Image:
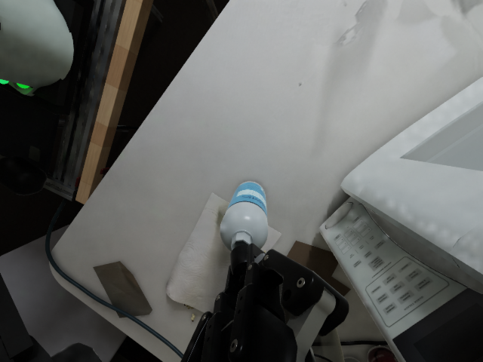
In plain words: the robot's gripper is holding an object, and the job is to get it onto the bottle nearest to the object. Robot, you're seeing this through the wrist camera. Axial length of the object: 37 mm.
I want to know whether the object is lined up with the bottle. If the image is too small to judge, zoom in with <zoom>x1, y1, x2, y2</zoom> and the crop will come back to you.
<zoom>190, 220, 290, 320</zoom>
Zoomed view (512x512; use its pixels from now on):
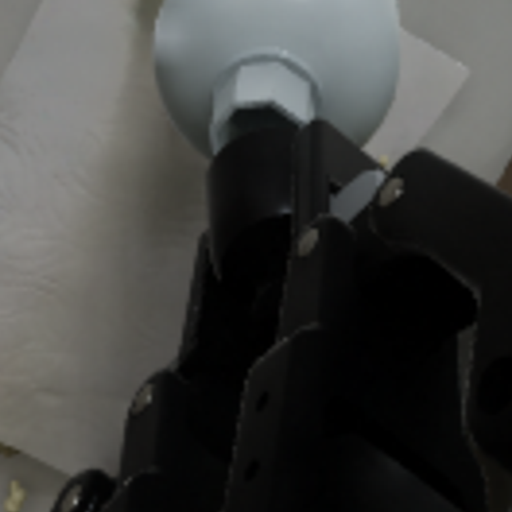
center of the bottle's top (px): (260, 144)
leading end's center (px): (270, 177)
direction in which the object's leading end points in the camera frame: [-0.13, -0.36, 0.92]
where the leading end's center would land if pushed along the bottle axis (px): (273, 152)
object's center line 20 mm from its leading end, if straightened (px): (260, 242)
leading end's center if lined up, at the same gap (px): (255, 169)
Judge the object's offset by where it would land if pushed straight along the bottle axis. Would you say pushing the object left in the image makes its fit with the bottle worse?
No
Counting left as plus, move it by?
3.2 mm
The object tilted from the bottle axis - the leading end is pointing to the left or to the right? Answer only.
left
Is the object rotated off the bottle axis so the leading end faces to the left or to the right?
left
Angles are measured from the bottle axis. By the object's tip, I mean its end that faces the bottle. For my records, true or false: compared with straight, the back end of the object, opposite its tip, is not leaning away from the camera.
False
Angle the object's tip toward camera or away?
away
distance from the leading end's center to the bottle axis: 3.4 mm
